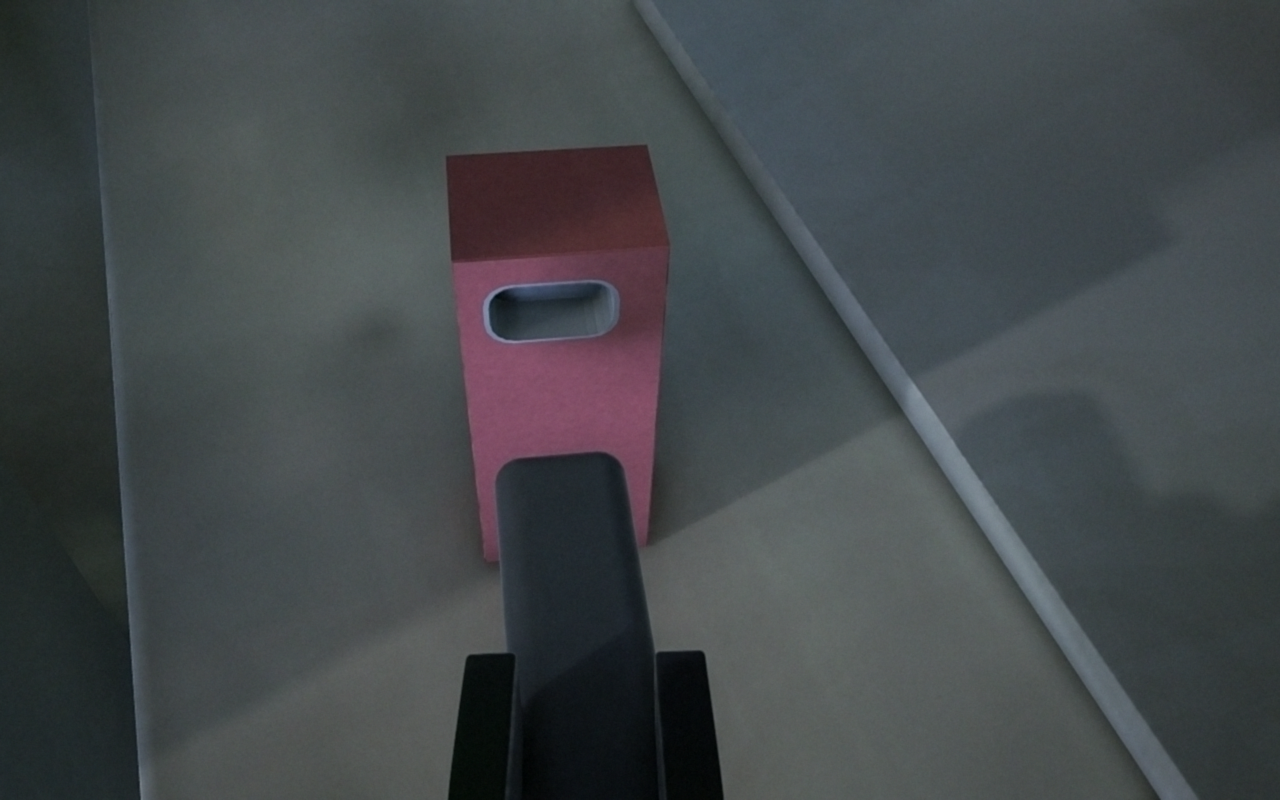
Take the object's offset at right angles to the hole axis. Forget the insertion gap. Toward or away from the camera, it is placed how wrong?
Too far away from the camera
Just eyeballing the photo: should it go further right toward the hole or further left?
It should go further right.
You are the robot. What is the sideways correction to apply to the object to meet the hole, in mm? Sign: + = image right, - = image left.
+2.4 mm
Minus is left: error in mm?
-2.4 mm
